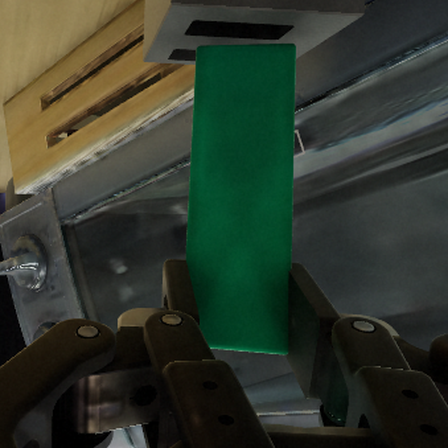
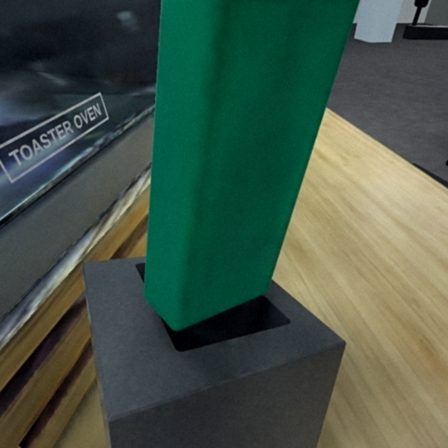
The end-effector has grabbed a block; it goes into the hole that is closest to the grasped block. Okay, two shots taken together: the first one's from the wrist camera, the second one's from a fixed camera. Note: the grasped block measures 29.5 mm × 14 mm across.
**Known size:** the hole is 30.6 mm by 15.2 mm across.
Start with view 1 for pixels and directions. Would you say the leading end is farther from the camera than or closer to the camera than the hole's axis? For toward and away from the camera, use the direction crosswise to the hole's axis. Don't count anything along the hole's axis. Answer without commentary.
farther
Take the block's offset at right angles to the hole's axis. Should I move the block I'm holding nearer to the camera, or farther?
I should move it nearer.
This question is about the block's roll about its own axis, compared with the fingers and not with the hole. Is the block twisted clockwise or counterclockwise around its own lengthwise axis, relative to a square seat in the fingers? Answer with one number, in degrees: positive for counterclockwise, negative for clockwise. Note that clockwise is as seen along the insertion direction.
+11
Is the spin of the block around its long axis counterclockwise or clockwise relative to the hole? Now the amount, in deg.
counterclockwise, 16°
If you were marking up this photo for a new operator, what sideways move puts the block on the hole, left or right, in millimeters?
Left, 2 mm
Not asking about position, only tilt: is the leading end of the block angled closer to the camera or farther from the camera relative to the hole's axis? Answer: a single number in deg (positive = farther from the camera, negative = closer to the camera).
+10
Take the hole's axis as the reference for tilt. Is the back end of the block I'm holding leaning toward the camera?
Yes.
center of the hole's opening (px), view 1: (237, 30)
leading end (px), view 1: (244, 52)
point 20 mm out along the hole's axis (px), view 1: (235, 96)
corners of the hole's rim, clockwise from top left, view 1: (193, 19), (295, 25), (277, 40), (183, 35)
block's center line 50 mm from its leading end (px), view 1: (239, 210)
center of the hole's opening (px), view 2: (227, 319)
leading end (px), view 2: (210, 295)
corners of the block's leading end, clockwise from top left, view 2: (140, 297), (235, 267), (269, 294), (174, 335)
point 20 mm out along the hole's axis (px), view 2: (233, 246)
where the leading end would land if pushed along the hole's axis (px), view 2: (209, 314)
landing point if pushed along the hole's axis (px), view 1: (245, 34)
